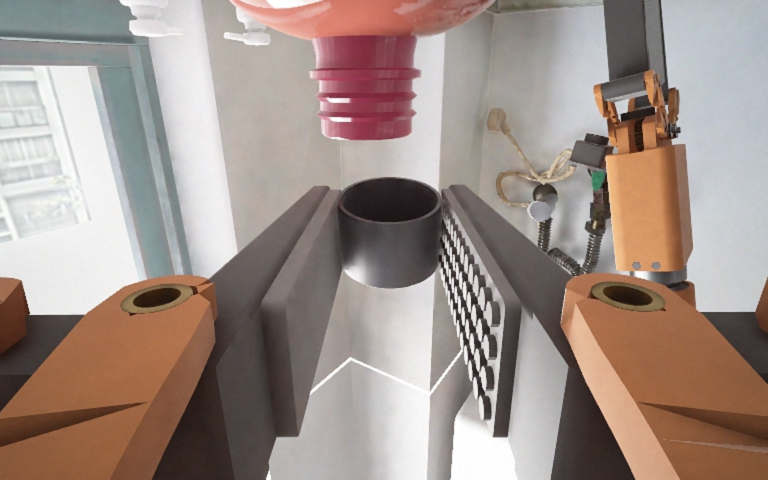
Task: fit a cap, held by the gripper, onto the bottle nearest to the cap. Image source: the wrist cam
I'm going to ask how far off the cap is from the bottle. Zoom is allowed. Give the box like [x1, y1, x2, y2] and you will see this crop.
[250, 70, 490, 310]
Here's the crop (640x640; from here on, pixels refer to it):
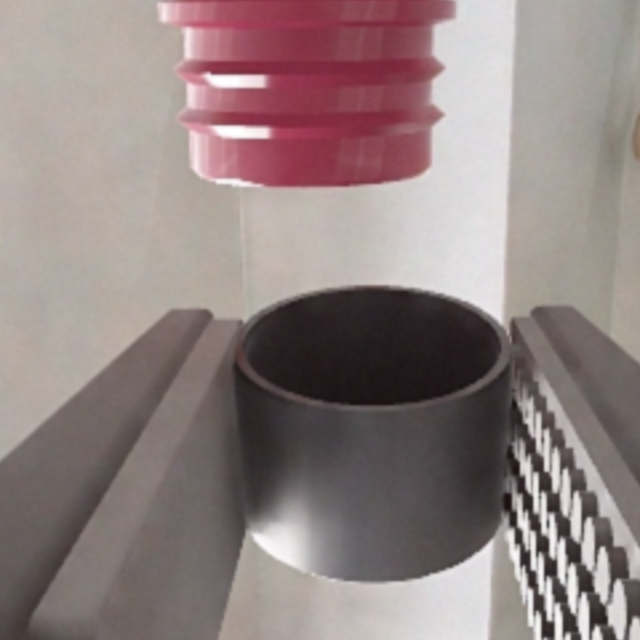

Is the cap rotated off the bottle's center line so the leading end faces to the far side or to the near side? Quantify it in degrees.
Near side, 11°

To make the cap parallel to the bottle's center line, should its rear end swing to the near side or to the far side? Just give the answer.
Near side

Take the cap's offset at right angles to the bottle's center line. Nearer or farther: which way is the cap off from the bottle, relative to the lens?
Nearer

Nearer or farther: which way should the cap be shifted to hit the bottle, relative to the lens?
Farther

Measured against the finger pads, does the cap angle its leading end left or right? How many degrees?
0°

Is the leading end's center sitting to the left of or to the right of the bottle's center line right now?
Right

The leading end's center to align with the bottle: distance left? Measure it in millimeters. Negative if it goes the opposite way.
+5.3

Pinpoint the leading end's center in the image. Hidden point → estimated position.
[372, 341]

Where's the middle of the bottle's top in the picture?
[312, 171]

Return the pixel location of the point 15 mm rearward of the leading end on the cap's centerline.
[371, 478]

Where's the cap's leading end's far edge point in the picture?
[368, 283]

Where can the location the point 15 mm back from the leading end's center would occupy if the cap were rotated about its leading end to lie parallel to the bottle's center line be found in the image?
[372, 492]

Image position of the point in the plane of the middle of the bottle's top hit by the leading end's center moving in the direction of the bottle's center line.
[372, 181]
